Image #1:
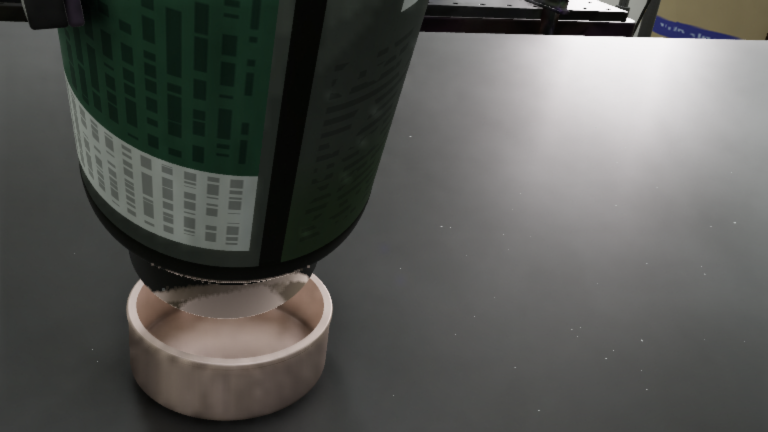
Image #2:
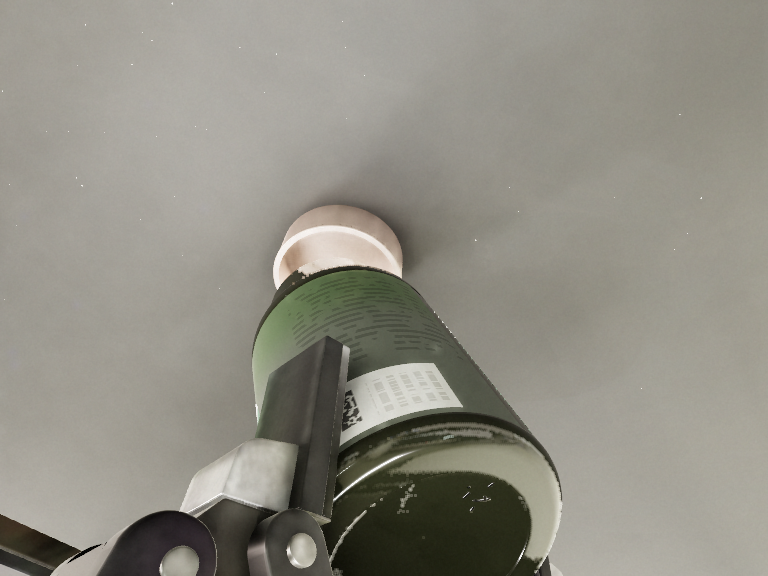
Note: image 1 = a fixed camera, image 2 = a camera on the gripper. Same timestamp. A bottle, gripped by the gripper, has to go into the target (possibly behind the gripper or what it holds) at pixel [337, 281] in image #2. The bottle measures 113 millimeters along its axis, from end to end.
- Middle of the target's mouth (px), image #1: (232, 301)
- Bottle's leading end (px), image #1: (226, 238)
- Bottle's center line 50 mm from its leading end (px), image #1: (238, 91)
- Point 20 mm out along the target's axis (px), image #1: (234, 236)
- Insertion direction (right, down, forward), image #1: [-0.11, 0.88, 0.46]
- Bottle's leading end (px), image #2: (331, 314)
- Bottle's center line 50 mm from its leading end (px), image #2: (361, 386)
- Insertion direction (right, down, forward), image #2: [0.06, -0.62, 0.78]
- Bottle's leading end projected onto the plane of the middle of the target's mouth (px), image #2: (337, 285)
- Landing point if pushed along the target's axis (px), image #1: (225, 299)

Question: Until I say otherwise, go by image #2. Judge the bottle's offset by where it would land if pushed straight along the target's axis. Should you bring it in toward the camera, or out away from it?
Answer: In toward the camera

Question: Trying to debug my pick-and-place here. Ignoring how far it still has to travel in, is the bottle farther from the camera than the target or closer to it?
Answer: Farther

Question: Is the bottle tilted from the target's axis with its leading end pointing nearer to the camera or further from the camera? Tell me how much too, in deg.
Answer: Further, 18°

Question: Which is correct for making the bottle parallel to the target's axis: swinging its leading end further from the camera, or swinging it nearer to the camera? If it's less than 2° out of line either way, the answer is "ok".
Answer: Nearer

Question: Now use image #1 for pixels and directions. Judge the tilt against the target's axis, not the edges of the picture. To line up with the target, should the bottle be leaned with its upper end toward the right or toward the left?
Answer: Its upper end should be leaned toward the left.

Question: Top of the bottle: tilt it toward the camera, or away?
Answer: Away

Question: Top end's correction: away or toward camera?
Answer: away
